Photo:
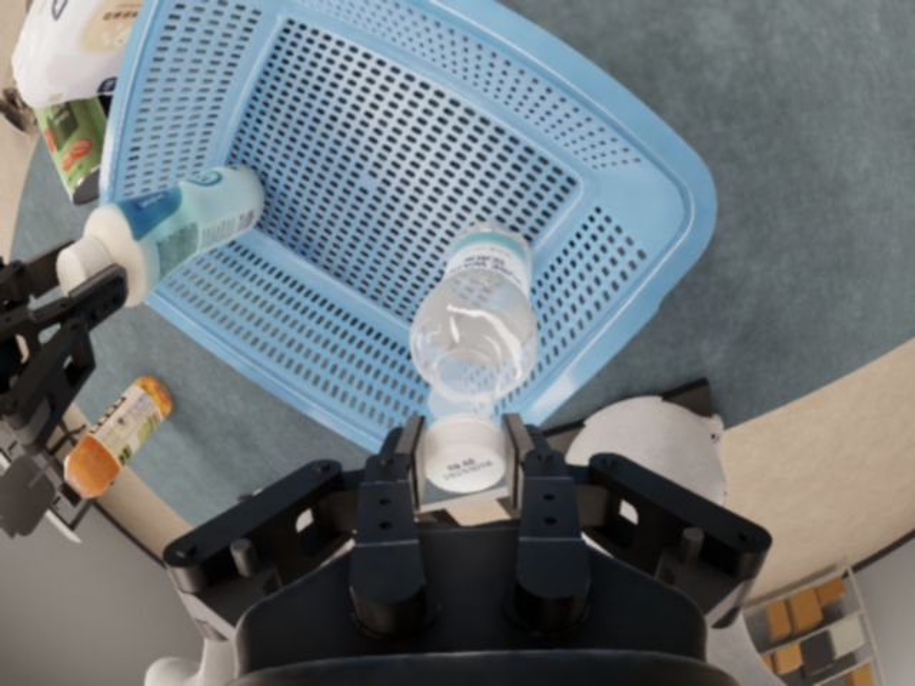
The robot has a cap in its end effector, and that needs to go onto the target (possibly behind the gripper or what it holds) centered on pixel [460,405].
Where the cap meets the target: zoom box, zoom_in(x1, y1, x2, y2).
zoom_in(400, 350, 550, 500)
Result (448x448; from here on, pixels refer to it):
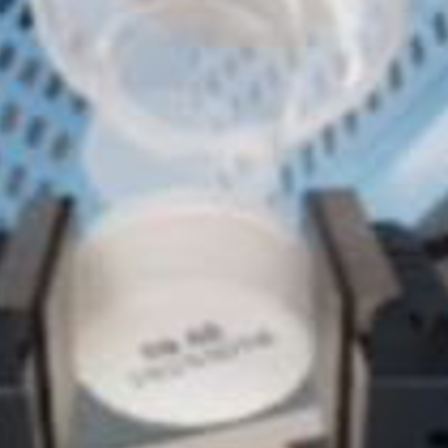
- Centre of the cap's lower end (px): [190, 269]
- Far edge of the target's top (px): [165, 234]
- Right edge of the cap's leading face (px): [307, 276]
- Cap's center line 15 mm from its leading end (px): [194, 364]
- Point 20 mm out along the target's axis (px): [153, 279]
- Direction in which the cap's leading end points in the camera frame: [-0.02, -0.58, 0.81]
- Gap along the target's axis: 8.2 mm
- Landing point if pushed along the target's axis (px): [199, 225]
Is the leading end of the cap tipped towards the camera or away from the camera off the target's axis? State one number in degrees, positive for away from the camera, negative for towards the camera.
-2
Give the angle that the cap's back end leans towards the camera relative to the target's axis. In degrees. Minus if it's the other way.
-2
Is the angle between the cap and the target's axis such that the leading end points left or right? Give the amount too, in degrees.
Left, 10 deg
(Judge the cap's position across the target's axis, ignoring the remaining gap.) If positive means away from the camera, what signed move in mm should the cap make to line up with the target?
-9.7 mm
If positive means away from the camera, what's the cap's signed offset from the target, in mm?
+9.7 mm
